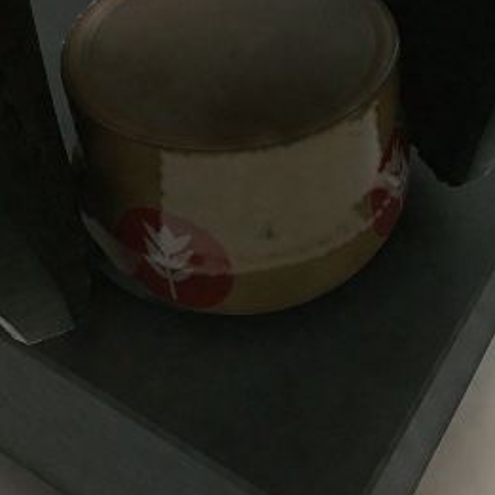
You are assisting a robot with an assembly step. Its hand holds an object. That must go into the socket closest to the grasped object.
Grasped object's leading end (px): (252, 183)
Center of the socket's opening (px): (240, 173)
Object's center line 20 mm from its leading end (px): (237, 46)
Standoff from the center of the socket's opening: 3 mm
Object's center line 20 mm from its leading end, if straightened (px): (248, 45)
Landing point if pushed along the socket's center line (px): (253, 203)
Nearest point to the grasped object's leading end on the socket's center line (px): (239, 153)

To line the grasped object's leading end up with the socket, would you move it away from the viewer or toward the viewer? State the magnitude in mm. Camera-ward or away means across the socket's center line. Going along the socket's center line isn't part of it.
Away, 5 mm

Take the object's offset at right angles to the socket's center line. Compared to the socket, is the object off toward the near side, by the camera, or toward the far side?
Toward the near side, 5 mm.

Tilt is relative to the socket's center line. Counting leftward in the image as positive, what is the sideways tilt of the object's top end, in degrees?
3°

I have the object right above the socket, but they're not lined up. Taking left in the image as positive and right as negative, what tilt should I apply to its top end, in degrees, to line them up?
-3°

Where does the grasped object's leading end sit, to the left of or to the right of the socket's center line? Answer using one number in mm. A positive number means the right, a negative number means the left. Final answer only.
1

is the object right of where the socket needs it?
yes

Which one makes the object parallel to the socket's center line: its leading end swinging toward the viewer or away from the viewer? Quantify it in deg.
Toward, 1°
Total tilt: 3°
